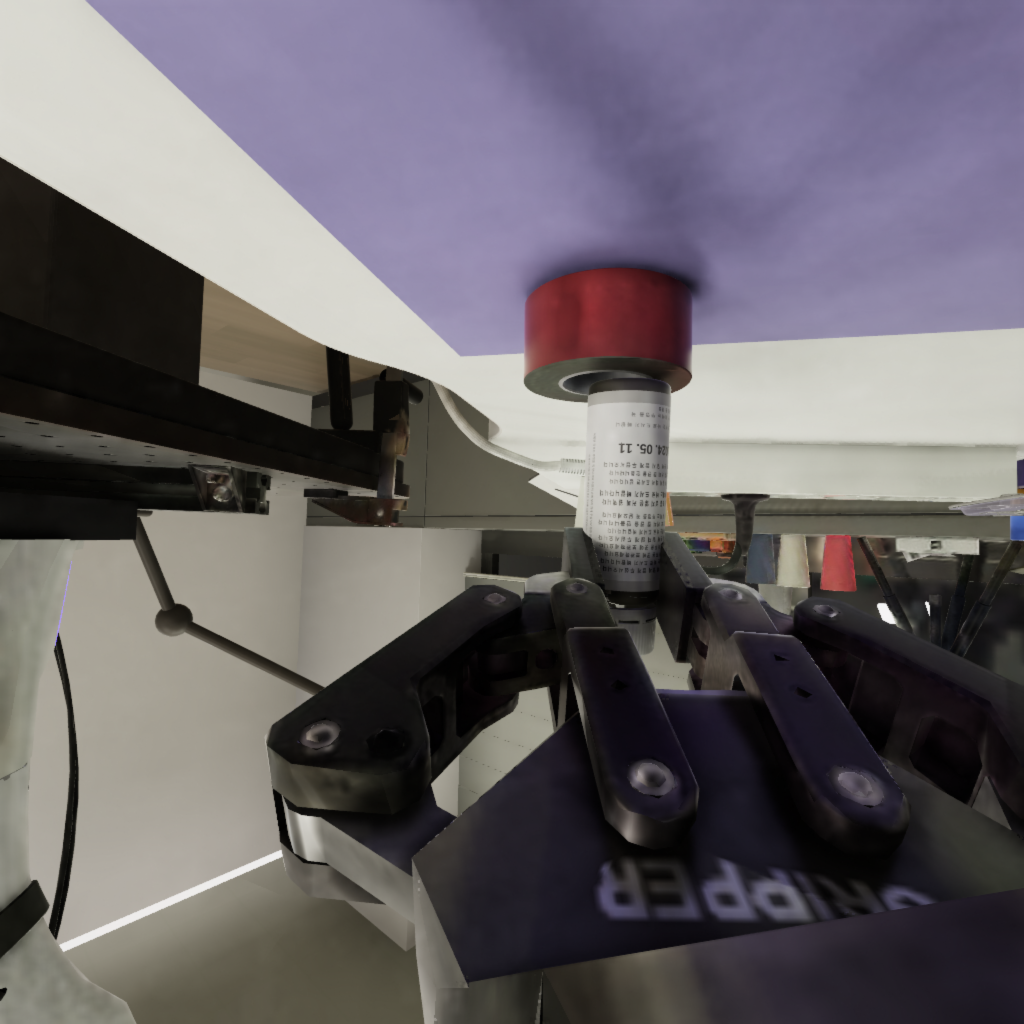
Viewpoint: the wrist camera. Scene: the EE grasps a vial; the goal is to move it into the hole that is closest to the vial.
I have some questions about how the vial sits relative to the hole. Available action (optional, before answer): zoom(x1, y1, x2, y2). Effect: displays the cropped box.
zoom(430, 210, 870, 650)
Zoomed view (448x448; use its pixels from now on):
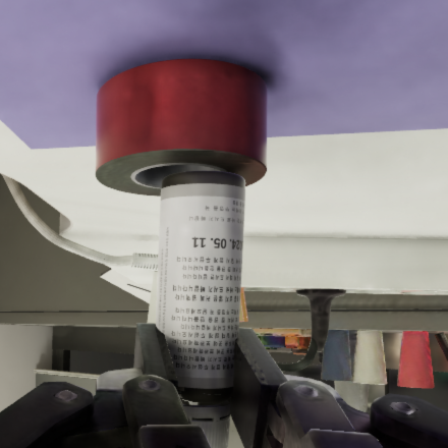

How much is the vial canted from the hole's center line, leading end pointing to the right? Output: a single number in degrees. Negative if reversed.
1.3

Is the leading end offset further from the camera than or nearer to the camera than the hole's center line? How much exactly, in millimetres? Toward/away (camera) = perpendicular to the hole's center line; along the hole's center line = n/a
10.7 mm nearer

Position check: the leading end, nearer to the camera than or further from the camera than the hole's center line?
Nearer

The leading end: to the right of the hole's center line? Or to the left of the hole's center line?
Right

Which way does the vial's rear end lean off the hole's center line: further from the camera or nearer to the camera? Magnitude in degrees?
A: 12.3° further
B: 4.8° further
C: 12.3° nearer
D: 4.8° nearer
B

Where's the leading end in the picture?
(203, 177)

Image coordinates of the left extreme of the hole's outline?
(135, 178)

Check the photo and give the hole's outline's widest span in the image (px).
88

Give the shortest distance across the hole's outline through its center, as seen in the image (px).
23

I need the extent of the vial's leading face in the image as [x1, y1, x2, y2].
[162, 169, 245, 184]

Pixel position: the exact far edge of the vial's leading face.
(202, 184)

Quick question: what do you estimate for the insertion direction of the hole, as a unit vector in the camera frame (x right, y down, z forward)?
[0.03, -1.00, 0.04]

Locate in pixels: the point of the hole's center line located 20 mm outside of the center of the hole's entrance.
(177, 241)

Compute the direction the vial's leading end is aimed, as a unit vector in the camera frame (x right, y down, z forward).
[0.03, -1.00, -0.05]

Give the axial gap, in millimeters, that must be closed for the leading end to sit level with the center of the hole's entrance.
3.1 mm

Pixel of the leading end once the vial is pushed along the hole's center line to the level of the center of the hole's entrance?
(203, 166)

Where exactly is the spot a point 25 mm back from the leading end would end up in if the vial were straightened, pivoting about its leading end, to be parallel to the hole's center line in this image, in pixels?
(201, 263)
